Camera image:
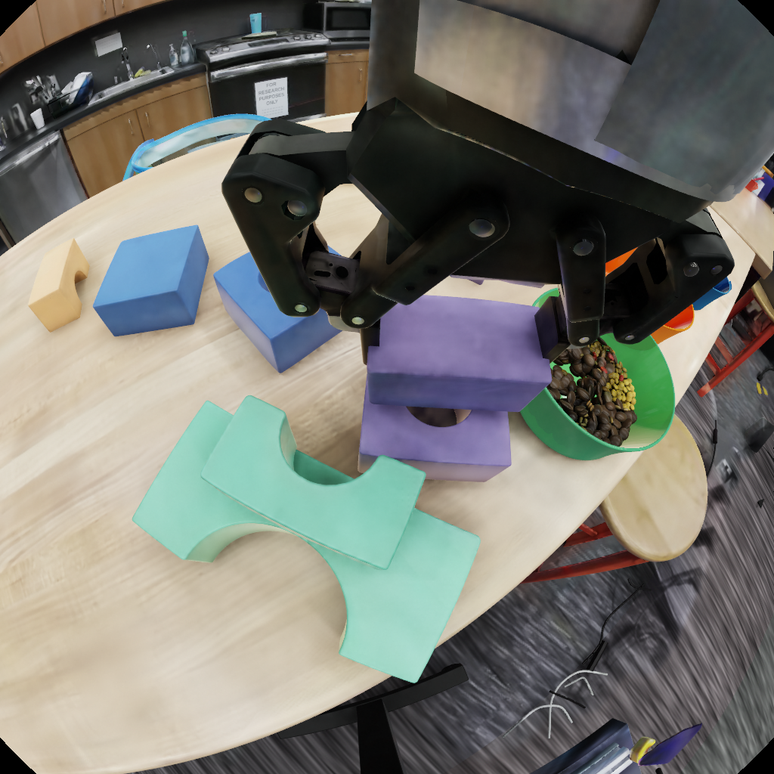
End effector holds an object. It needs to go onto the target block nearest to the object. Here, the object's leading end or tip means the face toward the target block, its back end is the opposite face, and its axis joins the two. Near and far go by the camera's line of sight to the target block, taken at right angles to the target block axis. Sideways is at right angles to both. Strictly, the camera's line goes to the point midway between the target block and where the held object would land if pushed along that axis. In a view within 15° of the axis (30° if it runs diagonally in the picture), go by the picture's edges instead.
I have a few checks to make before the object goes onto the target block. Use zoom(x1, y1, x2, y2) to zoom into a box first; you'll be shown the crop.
zoom(290, 270, 560, 540)
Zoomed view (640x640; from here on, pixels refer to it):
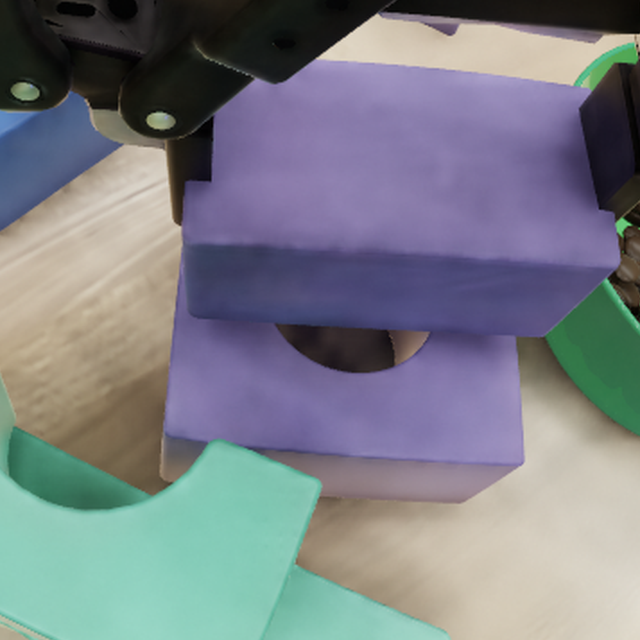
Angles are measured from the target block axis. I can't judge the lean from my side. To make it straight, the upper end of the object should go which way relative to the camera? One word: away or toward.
away
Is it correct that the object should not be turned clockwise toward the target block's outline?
No
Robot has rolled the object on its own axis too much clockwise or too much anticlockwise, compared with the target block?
anticlockwise
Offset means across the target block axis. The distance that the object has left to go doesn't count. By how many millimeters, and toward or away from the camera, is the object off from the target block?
6.0 mm away from the camera.
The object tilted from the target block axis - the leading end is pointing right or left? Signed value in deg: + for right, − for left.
0
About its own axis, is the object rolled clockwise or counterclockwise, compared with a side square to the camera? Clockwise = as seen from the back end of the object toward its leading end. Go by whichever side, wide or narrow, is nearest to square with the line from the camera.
Counterclockwise
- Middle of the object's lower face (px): (373, 244)
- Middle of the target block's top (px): (353, 288)
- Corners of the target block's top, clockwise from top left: (194, 130), (499, 169), (528, 468), (159, 440)
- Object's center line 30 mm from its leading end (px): (404, 174)
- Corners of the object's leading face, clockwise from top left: (198, 154), (531, 179), (548, 339), (186, 320)
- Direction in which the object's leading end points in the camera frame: [-0.04, 0.39, 0.92]
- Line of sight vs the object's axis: 28°
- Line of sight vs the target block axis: 31°
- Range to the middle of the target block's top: 18.7 cm
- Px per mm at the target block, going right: 4.6
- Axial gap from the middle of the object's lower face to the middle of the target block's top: 10.0 mm
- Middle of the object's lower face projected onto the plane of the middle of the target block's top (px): (362, 267)
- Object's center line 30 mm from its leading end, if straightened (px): (411, 161)
